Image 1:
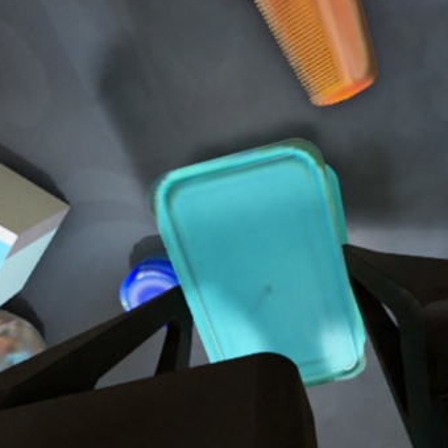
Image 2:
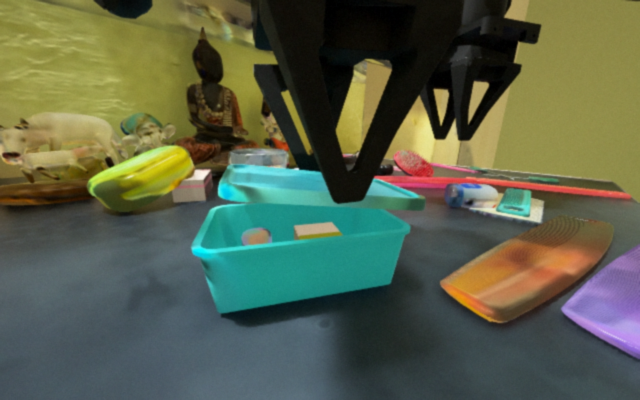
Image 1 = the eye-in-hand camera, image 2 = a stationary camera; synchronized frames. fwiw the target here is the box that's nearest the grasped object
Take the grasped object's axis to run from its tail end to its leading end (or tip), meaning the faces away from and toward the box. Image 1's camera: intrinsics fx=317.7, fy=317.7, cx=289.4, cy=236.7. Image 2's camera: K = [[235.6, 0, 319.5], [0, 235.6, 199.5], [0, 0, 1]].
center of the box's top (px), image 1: x=284, y=283
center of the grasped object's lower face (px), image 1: x=267, y=281
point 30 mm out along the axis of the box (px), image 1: x=286, y=324
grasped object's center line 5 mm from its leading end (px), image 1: x=266, y=286
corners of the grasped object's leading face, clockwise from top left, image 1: x=143, y=178, x=317, y=131, x=368, y=366, x=228, y=397
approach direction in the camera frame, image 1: [-0.05, -0.41, 0.91]
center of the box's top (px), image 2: x=302, y=216
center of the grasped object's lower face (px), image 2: x=319, y=189
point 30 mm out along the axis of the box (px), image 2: x=302, y=165
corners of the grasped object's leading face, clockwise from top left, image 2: x=227, y=172, x=371, y=184, x=433, y=211, x=214, y=200
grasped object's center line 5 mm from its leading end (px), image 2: x=321, y=181
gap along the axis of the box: 14 mm
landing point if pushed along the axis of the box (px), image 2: x=319, y=211
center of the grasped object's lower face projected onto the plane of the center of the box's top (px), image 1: x=267, y=265
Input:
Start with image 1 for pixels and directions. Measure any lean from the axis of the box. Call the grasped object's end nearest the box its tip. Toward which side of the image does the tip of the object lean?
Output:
Right
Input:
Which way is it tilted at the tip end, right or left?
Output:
right
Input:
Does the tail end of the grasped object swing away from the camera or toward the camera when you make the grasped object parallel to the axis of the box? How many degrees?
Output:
away, 7°
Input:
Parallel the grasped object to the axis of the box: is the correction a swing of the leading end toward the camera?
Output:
yes
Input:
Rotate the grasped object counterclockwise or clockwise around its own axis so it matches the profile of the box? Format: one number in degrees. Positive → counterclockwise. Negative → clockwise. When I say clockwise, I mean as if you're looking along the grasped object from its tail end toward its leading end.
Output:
-1
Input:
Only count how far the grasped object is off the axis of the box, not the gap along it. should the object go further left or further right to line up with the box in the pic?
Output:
further right
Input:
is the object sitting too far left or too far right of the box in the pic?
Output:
too far left
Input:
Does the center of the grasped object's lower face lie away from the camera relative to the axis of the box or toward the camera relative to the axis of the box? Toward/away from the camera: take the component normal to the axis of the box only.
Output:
toward
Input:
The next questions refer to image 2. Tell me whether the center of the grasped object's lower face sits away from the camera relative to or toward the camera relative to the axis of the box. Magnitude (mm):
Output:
away, 8 mm
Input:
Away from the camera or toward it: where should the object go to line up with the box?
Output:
Toward it
